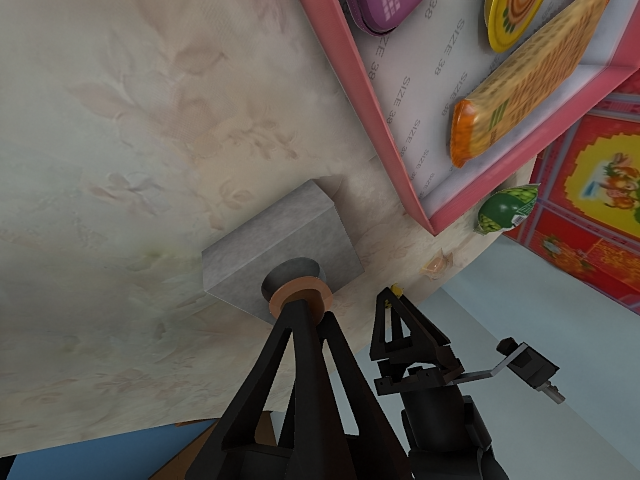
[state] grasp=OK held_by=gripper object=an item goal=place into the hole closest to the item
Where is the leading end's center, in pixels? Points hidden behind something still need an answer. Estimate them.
(304, 302)
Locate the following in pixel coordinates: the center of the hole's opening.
(297, 285)
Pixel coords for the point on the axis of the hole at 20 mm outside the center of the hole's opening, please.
(310, 311)
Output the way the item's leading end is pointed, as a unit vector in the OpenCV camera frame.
[-0.37, -0.57, 0.73]
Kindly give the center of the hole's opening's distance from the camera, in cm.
13.7 cm
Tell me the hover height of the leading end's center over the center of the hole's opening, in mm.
7.6 mm
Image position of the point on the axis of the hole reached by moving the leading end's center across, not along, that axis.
(302, 294)
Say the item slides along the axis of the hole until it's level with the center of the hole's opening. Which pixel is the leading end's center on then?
(300, 292)
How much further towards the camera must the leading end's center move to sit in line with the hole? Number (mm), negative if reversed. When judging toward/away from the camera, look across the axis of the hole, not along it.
+9.2
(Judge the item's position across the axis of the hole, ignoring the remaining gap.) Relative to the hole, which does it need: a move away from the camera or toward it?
toward
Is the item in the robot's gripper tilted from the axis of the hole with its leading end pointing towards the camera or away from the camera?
away
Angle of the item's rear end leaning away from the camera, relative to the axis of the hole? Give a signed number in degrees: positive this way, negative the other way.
-4
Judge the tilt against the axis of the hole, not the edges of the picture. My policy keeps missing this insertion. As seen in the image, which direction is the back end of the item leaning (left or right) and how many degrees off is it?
Left, 3 degrees
